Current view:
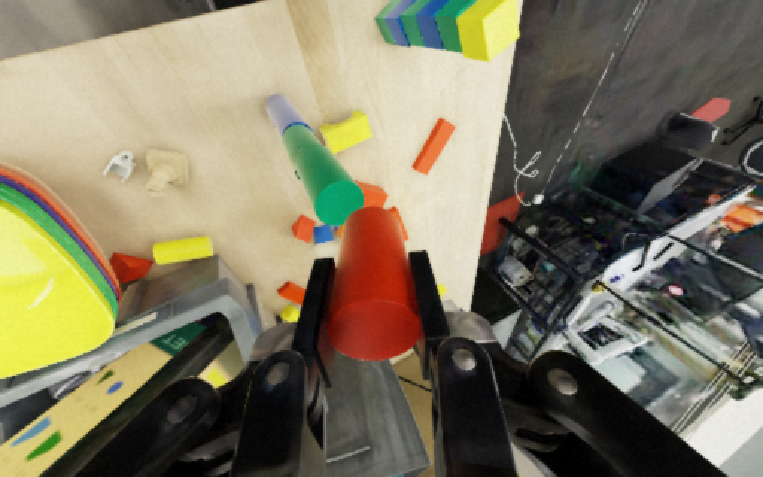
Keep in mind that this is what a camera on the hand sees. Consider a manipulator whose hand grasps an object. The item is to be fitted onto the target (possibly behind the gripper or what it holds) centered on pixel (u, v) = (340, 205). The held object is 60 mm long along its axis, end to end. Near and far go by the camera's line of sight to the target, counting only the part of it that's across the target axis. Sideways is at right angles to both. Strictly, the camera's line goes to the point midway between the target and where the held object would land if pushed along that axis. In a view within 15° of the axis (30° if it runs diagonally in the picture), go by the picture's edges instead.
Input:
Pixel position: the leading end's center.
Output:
[372, 232]
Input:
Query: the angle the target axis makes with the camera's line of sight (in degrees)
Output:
36
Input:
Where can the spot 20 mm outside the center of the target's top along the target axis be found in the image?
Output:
[353, 224]
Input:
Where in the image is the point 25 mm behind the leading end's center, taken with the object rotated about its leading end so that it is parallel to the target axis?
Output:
[395, 265]
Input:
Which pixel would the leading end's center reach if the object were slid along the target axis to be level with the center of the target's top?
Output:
[351, 202]
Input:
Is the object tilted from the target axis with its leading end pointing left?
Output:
no
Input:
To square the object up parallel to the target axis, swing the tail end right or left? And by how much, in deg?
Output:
17 degrees right
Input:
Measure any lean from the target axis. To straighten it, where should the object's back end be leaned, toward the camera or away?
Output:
It should be leaned away from the camera.
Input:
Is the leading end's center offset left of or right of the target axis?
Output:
right
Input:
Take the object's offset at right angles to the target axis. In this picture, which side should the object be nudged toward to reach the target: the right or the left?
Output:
It should be nudged toward the left.
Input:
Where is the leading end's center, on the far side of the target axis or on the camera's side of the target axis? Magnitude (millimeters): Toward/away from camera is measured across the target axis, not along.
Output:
3 mm to the far side
